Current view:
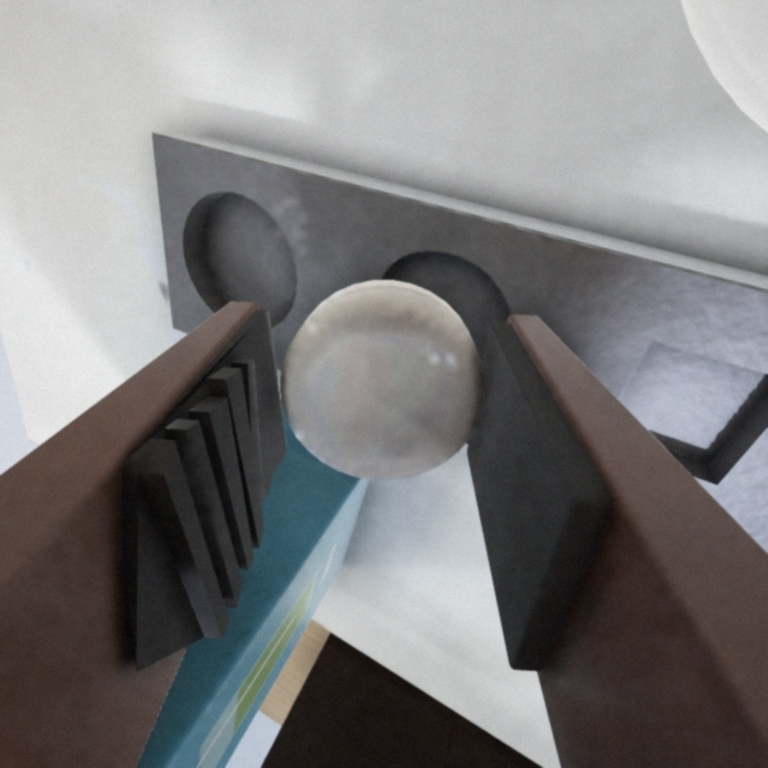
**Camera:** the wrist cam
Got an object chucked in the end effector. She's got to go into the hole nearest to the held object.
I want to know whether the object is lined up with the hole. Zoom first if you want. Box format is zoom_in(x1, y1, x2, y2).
zoom_in(170, 160, 580, 570)
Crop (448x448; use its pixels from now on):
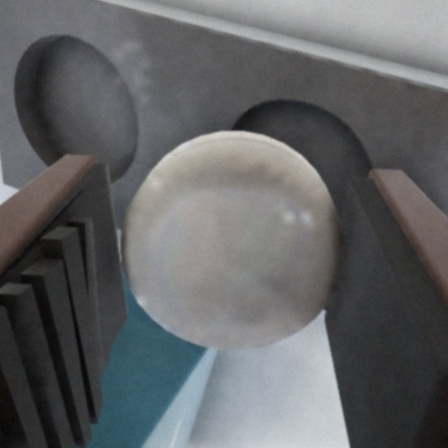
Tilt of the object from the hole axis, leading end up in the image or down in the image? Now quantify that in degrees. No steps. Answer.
5° down
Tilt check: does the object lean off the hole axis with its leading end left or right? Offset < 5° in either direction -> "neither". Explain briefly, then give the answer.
Leading end at [234, 230]
10 mm back along its center line: [231, 256]
If it were straight, that would be at [207, 259]
The difference has a component of 22.6 px right
At about 6.58 px/mm, that's 22.6 / 6.58 = 3.4 mm
Its rear end leans asin(3.4 / 10) = 20° that way, so its leading end points left
Answer: left
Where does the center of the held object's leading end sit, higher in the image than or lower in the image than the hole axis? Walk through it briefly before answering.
Leading end at [234, 230], hole at [286, 187]
Gap along the axis ≈ 29.1 mm
Pushed straight in, it lands at [285, 173]
Its miss has a component of 13.5 px up in the image
Scale that way ≈ 4.41 px/mm
Offset = 13.5 / 4.41 = 3.1 mm
Answer: higher
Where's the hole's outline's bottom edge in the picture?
[281, 260]
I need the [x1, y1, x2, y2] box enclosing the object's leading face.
[135, 130, 333, 314]
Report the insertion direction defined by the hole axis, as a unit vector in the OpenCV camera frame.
[0.38, -0.44, 0.81]
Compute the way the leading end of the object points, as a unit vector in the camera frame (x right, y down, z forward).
[0.03, -0.40, 0.91]
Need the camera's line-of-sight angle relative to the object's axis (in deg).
22
